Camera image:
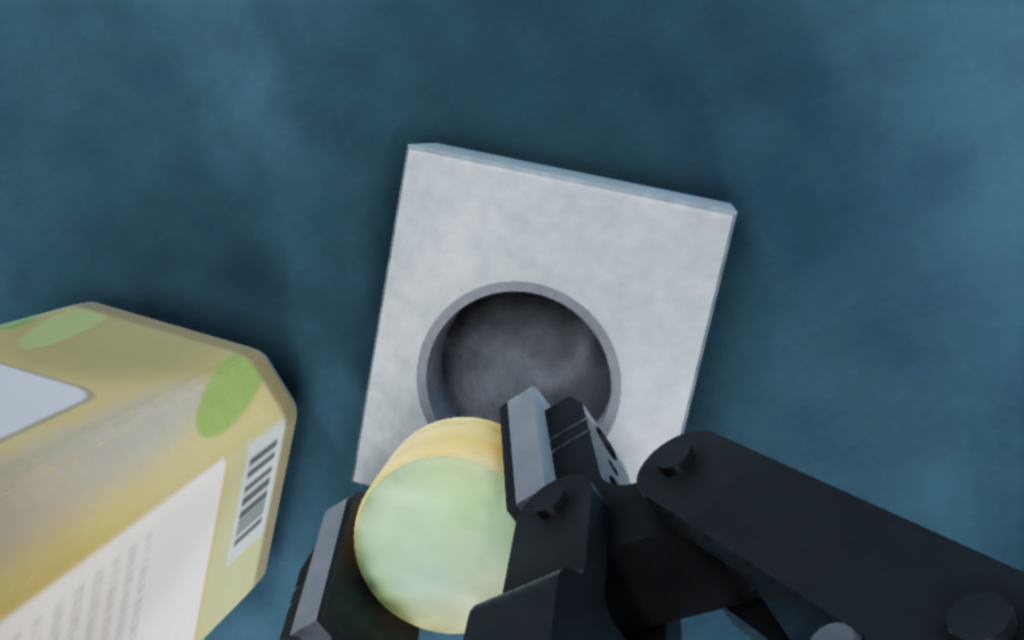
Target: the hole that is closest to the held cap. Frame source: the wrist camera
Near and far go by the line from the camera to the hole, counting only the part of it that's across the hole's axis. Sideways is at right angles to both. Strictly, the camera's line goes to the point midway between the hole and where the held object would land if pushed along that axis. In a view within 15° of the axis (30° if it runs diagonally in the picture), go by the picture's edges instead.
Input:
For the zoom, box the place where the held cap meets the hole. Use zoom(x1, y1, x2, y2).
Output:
zoom(250, 20, 870, 640)
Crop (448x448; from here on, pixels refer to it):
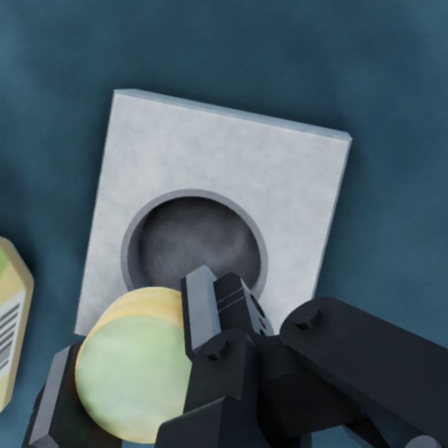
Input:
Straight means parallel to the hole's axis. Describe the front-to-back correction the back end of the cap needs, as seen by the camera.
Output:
Leaning away from the camera
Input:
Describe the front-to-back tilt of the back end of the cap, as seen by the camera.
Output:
Leaning toward the camera
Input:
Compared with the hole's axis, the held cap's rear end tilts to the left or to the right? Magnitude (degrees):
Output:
right, 3°
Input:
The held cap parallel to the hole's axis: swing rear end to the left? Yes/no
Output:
yes
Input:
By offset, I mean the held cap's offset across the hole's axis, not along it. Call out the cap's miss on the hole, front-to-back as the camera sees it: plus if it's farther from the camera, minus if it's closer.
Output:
+20.9 mm
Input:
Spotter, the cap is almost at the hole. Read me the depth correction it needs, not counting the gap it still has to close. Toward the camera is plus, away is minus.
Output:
+20.9 mm
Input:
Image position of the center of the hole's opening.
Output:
x=193, y=262
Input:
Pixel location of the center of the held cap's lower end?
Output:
x=157, y=347
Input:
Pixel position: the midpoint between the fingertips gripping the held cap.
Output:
x=151, y=349
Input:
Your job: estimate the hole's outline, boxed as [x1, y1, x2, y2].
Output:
[127, 196, 260, 326]
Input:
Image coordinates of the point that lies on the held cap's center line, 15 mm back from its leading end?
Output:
x=147, y=370
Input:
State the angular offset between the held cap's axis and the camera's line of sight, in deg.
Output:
22°
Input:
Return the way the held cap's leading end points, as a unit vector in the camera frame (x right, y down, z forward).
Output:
[0.10, -0.18, 0.98]
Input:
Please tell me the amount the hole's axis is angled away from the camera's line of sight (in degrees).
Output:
17°
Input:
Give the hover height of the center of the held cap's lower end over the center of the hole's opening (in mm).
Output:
10.1 mm
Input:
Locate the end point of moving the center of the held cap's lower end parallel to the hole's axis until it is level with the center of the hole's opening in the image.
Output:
x=165, y=333
